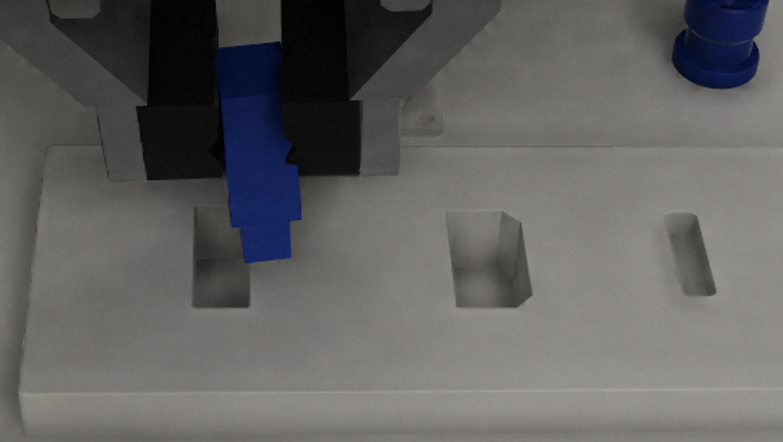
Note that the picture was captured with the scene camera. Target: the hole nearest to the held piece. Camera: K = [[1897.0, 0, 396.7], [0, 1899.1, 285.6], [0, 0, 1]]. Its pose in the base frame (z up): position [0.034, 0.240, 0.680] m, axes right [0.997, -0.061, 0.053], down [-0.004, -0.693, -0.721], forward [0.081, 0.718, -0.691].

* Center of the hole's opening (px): (221, 254)
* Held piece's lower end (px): (259, 211)
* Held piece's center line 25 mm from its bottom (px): (251, 76)
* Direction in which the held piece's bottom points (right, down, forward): [-0.01, 0.65, 0.76]
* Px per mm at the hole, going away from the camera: 4.9
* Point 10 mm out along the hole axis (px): (220, 200)
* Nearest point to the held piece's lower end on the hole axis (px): (220, 214)
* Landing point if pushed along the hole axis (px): (259, 252)
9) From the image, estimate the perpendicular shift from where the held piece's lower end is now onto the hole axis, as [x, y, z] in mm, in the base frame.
[-5.3, -0.4, 0.0]
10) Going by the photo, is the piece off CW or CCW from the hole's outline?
It's off 6.4° CCW.
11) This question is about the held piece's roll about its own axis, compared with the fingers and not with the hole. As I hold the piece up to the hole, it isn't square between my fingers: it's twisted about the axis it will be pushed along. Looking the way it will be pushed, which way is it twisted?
Counterclockwise
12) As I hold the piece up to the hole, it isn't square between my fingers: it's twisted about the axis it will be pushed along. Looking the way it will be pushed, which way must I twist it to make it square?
Clockwise
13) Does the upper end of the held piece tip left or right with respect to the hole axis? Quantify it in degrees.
Left, 2.6°
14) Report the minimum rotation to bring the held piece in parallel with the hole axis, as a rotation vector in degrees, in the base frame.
[-6, 3, 0]
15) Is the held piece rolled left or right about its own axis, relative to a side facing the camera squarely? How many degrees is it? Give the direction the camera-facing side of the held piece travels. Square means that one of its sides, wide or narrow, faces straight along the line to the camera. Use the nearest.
Right, 4.4°
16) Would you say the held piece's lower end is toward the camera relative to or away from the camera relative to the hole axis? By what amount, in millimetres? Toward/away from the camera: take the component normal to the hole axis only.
0 mm
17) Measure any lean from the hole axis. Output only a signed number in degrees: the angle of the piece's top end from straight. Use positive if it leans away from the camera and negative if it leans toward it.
-5.7
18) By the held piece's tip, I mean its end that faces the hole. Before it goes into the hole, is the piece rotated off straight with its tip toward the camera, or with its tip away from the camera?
It's rotated with its tip away from the camera.
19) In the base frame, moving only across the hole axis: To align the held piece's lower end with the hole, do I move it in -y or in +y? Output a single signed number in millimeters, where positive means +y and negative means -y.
0
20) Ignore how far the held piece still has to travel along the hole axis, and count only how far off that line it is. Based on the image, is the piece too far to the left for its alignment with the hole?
No
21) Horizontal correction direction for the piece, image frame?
left
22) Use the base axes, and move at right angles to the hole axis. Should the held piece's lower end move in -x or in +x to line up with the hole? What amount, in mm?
-x, 5 mm
